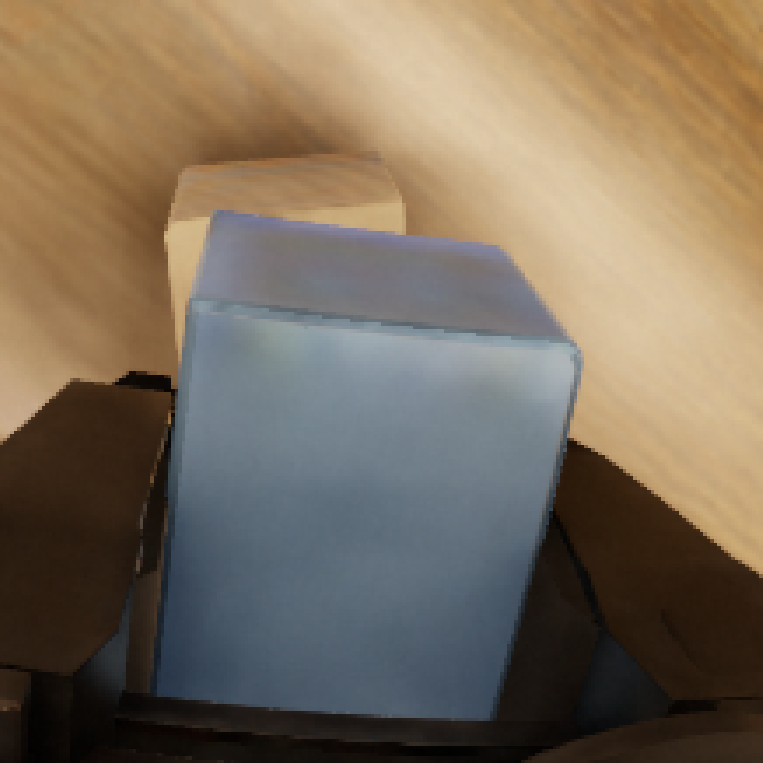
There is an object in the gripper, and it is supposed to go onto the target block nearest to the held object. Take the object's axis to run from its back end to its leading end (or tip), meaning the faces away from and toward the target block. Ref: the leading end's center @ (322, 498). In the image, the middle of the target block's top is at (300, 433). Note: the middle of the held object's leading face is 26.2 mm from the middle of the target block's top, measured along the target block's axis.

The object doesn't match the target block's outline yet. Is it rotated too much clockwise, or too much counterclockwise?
It's rotated too much clockwise.

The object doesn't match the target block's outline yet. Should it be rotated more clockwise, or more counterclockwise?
It should be rotated more counterclockwise.

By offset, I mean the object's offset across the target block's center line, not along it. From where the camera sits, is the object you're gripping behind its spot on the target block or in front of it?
In front

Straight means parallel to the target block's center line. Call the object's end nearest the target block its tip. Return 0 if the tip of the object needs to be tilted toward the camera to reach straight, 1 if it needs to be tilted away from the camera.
0

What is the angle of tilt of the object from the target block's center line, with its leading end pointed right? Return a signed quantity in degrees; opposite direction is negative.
+1

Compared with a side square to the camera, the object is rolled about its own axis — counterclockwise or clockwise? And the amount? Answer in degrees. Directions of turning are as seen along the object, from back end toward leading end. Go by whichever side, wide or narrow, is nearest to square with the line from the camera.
12° clockwise

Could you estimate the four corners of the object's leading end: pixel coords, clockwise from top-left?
(212, 207), (514, 243), (414, 725), (156, 701)

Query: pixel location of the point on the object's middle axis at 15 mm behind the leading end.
(328, 571)

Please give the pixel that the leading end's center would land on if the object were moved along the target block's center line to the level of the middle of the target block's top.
(312, 396)
